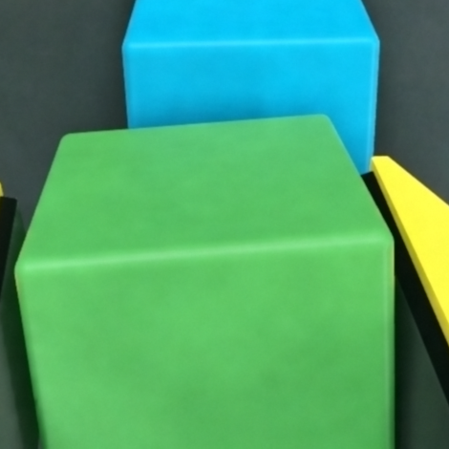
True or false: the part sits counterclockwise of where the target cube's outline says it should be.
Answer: True.
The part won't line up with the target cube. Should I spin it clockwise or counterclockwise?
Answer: Spin it 2° clockwise.
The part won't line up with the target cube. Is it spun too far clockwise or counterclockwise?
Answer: It's spun 2° too far counterclockwise.
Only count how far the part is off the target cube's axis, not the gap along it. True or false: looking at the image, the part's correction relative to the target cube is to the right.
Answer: True
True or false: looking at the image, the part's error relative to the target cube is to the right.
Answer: False
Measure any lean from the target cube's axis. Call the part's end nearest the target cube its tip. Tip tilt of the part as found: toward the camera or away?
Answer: As found, the tip is tilted 8° away from the camera.
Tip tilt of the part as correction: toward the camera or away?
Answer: As correction, the tip should be tilted 8° toward the camera.
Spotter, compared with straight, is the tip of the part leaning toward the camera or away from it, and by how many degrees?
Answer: Away from the camera, 8°
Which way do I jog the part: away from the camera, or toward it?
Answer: toward
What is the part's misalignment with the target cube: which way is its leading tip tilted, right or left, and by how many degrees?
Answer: Left, 3 degrees
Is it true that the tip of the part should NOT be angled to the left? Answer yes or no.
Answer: yes
